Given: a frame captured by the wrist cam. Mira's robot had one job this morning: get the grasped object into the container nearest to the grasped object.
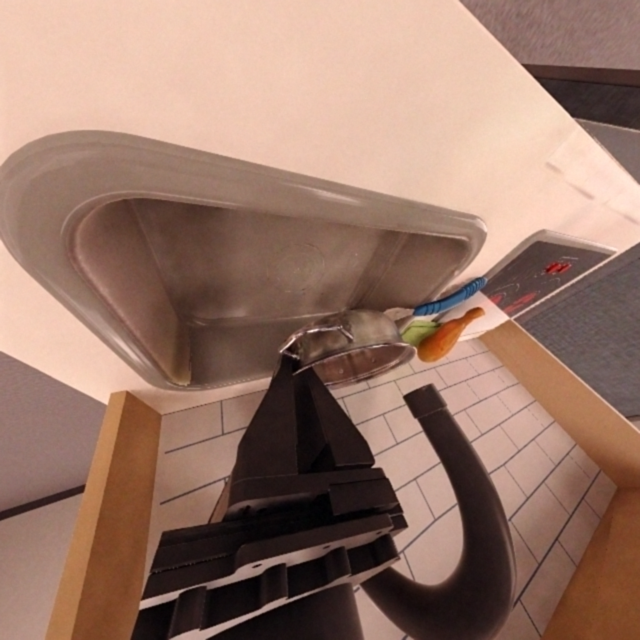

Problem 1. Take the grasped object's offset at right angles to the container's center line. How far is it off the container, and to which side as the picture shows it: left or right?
10 mm to the right
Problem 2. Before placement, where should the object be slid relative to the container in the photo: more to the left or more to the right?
It should be slid more to the left.
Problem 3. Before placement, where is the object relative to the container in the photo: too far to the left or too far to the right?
It's too far to the right.
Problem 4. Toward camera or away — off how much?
16 mm away from the camera.
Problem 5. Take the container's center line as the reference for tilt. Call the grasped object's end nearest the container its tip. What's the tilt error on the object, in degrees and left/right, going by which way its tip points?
8° right
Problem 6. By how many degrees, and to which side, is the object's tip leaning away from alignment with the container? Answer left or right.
8 degrees, right
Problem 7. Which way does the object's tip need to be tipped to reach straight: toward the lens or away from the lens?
Away from the lens, by 2°.
